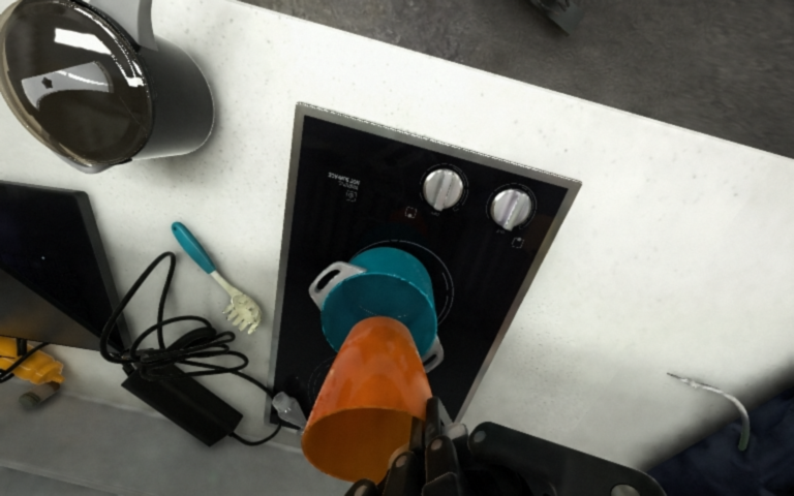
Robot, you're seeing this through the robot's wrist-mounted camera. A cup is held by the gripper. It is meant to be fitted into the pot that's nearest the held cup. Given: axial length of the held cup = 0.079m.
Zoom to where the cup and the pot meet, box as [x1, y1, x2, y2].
[190, 160, 500, 470]
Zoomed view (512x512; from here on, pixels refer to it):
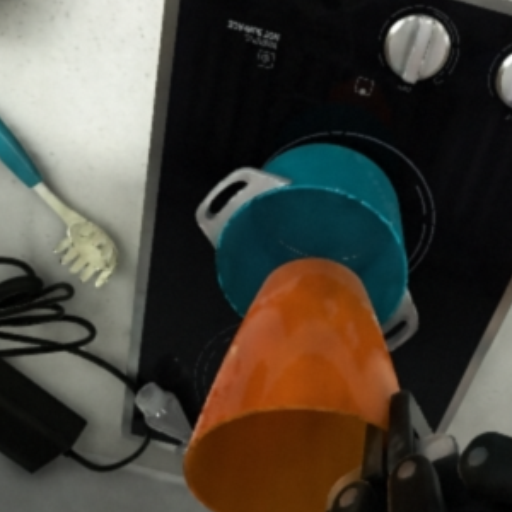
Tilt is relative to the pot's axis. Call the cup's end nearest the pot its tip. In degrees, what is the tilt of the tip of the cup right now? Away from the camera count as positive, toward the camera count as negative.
-6°
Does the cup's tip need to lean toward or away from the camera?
It needs to lean away from the camera.
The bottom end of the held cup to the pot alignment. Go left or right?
Left
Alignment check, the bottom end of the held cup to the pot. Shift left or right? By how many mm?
Left, 4.8 mm
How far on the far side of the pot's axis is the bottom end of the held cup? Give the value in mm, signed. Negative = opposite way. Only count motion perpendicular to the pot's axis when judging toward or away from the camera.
-19.2
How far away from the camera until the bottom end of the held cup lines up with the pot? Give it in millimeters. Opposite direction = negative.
19.2
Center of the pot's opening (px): [310, 272]
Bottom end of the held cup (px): [314, 296]
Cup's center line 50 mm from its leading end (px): [306, 395]
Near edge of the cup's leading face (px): [323, 257]
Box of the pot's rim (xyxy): [219, 188, 404, 344]
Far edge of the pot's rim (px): [295, 342]
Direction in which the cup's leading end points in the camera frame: [0.00, -0.47, 0.88]
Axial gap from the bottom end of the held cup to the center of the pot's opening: 42.0 mm
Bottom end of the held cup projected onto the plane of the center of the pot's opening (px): [323, 246]
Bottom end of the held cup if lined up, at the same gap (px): [298, 324]
